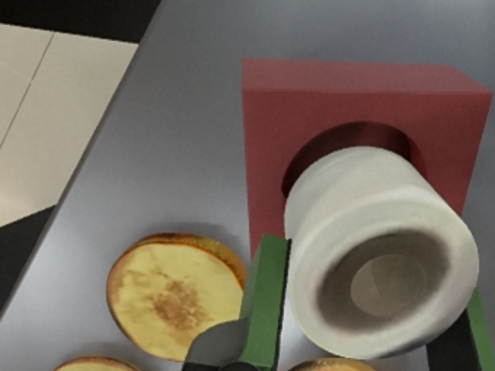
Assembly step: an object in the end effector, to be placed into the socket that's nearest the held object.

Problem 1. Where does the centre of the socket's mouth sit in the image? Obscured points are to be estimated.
(356, 191)
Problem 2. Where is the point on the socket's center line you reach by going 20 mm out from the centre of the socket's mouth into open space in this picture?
(369, 219)
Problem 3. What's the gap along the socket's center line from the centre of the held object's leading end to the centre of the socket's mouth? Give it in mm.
9 mm
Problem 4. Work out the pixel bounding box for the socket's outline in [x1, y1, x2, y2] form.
[280, 121, 427, 250]
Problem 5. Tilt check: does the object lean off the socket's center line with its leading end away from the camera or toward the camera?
away
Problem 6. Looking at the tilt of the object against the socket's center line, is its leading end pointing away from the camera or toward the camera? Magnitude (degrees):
9 degrees away
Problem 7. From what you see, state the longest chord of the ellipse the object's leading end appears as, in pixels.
146
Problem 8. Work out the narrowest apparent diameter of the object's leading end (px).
127
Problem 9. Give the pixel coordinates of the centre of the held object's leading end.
(358, 215)
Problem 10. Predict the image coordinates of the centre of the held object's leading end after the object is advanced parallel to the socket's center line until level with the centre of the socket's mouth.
(353, 203)
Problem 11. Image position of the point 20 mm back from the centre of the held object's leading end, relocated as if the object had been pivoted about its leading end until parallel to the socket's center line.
(371, 247)
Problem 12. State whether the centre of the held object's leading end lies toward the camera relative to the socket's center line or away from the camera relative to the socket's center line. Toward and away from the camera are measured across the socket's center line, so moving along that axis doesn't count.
away
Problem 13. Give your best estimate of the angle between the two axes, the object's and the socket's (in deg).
9
